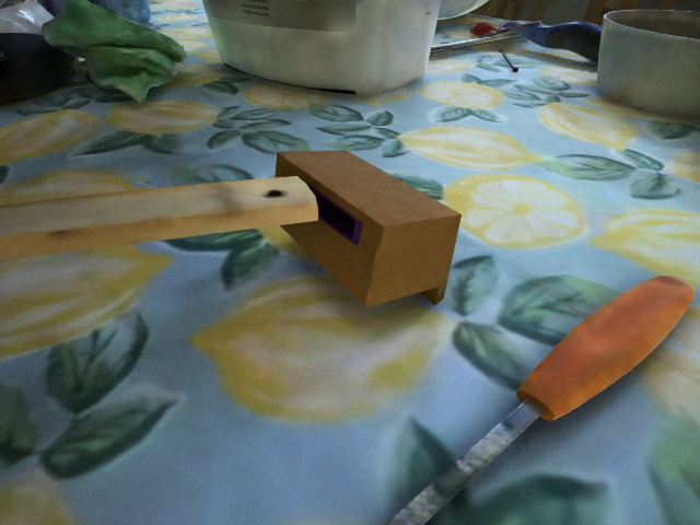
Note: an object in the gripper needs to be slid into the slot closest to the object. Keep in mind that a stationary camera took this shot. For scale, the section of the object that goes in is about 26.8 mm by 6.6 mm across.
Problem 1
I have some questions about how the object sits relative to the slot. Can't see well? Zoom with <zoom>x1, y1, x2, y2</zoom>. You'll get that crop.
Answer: <zoom>50, 0, 450, 400</zoom>
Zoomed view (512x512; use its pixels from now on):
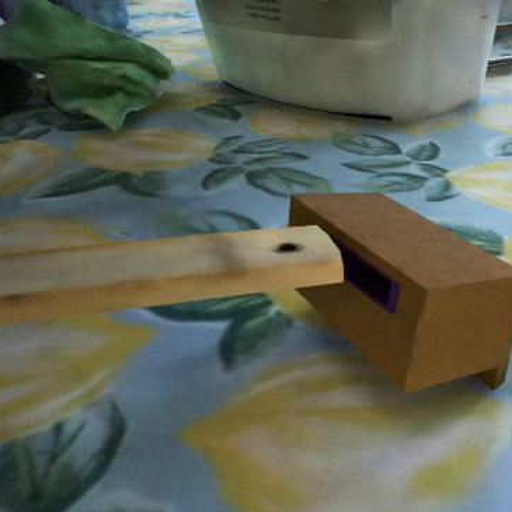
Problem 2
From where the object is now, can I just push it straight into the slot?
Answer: Not yet. Tilt the object's back end 16° closer to the camera, pivoting on its leading end. Roll it 2° clockwise, as seen from its back end. Shift the object 6 mm down in the image and 4 mm closer to the camera. Then guide it straight in.
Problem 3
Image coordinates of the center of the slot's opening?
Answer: (359,273)
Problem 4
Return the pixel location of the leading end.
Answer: (335,251)
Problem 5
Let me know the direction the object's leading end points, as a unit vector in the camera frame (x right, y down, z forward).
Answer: [0.94, -0.15, 0.32]
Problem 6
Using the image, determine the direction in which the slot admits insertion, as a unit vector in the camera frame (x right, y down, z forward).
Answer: [0.81, -0.16, 0.56]
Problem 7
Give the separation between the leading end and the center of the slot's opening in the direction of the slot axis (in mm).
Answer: 4 mm
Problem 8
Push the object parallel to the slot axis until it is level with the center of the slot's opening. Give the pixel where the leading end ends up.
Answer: (348,250)
